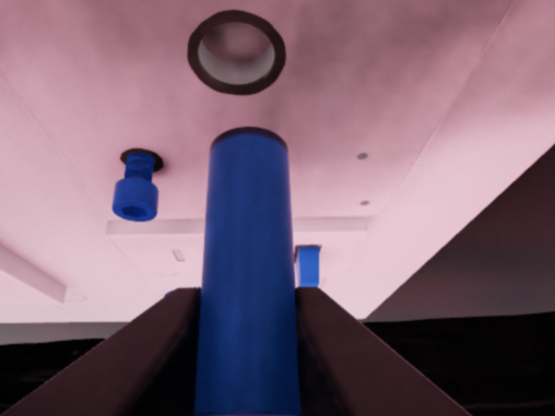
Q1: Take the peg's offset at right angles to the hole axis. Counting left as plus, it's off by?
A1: -2.8 mm
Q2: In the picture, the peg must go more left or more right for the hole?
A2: More left
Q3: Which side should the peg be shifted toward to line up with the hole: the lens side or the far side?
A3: the lens side
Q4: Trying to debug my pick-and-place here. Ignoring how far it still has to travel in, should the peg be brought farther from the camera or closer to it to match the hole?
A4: Closer
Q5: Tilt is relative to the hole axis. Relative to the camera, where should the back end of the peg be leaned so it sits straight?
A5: Away from the camera
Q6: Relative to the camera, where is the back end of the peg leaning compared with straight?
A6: Toward the camera
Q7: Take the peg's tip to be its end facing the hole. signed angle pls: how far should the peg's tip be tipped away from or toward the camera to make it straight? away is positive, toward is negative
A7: -2°
